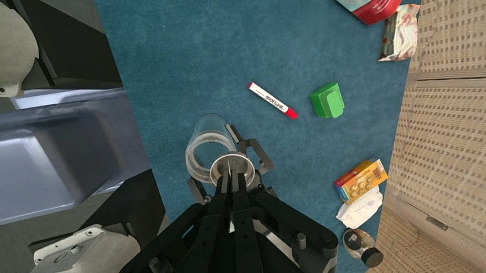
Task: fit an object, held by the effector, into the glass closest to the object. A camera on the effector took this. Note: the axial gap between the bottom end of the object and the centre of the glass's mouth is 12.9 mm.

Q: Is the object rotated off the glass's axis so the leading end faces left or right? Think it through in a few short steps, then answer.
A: Leading end at [232, 166]
10 mm back along its center line: [232, 171]
If it were straight, that would be at [233, 170]
The difference has a component of 1.1 px left
At about 0.86 px/mm, that's 1.1 / 0.86 = 1.3 mm
Its back end leans asin(1.3 / 10) = 7° that way, so its leading end points right
Final answer: right
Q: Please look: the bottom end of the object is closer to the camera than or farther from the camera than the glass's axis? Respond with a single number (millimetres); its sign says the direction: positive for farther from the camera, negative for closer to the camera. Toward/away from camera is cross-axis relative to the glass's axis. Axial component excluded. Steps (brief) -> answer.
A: Leading end at [232, 166], glass at [211, 162]
Gap along the axis ≈ 12.9 mm
Pushed straight in, it lands at [231, 162]
Its miss has a component of 2.8 px farther from the camera
Scale that way ≈ 0.71 px/mm
Offset = 2.8 / 0.71 = 3.9 mm
Final answer: 3.9
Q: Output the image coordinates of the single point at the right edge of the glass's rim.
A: [233, 159]
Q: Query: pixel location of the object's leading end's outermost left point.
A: [215, 168]
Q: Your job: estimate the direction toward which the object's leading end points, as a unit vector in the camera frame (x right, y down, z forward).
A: [-0.07, -0.38, 0.92]
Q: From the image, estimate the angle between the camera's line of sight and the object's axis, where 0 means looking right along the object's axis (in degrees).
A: 34°
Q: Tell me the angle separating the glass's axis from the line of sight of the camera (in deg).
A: 26°
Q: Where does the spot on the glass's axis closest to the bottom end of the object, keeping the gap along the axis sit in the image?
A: [211, 167]
